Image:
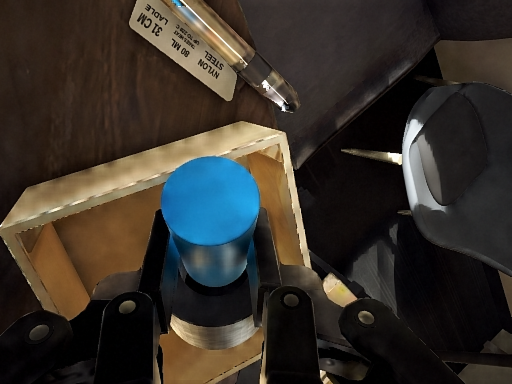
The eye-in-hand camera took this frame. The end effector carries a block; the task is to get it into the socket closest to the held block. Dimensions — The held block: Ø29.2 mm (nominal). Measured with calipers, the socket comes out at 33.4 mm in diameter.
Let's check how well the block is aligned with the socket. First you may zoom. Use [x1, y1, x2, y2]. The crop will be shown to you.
[50, 130, 300, 380]
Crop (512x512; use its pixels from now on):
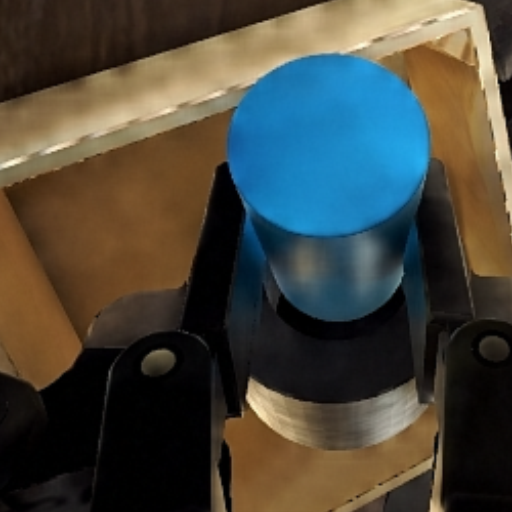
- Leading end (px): (339, 254)
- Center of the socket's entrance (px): (338, 267)
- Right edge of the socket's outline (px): (412, 260)
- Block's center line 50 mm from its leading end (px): (332, 165)
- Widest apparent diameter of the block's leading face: 135 px
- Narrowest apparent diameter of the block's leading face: 129 px
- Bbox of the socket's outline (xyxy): [263, 203, 412, 340]
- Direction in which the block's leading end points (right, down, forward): [-0.08, 0.44, 0.89]
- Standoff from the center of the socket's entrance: 0.006 m
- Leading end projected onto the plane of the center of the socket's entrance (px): (340, 267)
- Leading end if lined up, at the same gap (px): (338, 255)

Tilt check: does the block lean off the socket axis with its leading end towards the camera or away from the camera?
Away

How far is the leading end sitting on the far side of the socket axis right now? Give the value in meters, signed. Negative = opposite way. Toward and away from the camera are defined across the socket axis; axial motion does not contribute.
0.000

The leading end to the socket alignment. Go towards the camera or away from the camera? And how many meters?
0.000 m
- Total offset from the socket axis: 0.000 m
